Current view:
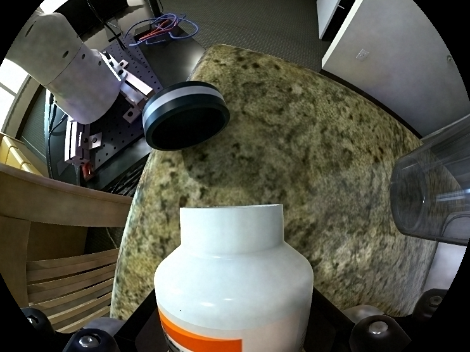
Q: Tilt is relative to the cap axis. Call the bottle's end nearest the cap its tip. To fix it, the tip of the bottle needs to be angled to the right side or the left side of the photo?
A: It needs to be angled to the left side.

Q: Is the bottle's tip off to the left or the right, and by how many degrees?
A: The right, 19°

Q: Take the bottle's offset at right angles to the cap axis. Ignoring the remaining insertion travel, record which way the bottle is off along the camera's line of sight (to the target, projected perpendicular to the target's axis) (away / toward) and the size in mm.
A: Toward, 16.4 mm

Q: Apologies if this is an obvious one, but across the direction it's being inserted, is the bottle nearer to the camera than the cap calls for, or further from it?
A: nearer

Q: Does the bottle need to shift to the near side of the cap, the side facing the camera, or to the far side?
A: far

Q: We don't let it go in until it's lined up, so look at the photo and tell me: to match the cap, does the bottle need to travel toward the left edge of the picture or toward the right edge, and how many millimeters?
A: Toward the left edge, 5.3 mm

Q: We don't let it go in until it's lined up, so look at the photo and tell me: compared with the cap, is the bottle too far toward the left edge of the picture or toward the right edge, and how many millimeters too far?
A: Toward the right edge, 5.3 mm
